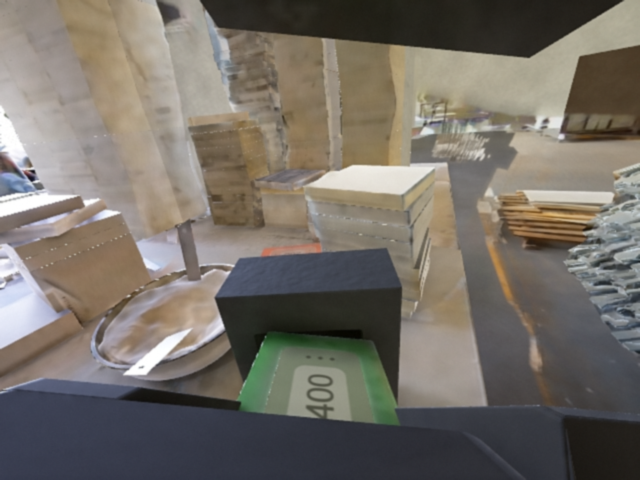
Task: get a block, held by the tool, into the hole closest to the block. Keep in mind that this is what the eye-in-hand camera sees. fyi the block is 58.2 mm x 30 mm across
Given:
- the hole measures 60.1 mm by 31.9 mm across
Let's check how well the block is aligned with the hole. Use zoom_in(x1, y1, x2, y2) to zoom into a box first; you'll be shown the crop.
zoom_in(210, 270, 410, 470)
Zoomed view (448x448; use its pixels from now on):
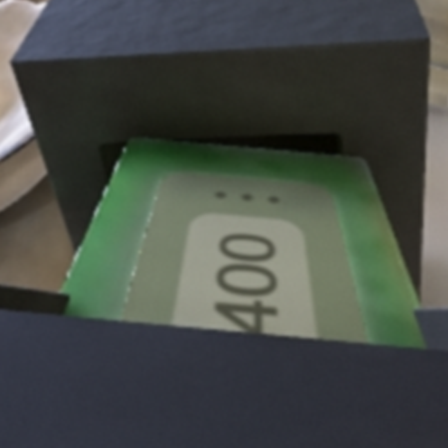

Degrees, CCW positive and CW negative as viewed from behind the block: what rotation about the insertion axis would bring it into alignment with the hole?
10°

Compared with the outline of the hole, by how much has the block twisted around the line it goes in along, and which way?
Clockwise, 10°.

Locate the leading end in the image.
(242, 202)

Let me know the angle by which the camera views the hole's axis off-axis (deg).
49°

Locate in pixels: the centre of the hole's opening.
(224, 184)

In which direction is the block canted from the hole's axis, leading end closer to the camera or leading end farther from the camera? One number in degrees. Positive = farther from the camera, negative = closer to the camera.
19

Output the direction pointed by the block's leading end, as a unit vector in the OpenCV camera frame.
[0.01, -0.12, 0.99]

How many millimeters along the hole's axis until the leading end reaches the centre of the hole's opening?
5.0 mm

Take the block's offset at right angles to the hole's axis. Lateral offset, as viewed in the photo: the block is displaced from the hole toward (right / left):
Right

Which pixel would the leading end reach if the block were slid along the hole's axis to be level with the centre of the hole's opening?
(243, 185)

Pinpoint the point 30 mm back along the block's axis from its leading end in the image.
(239, 289)

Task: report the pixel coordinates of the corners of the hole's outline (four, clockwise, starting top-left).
(96, 142), (341, 131), (345, 223), (121, 230)

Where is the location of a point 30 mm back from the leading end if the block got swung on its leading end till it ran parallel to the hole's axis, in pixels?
(235, 328)
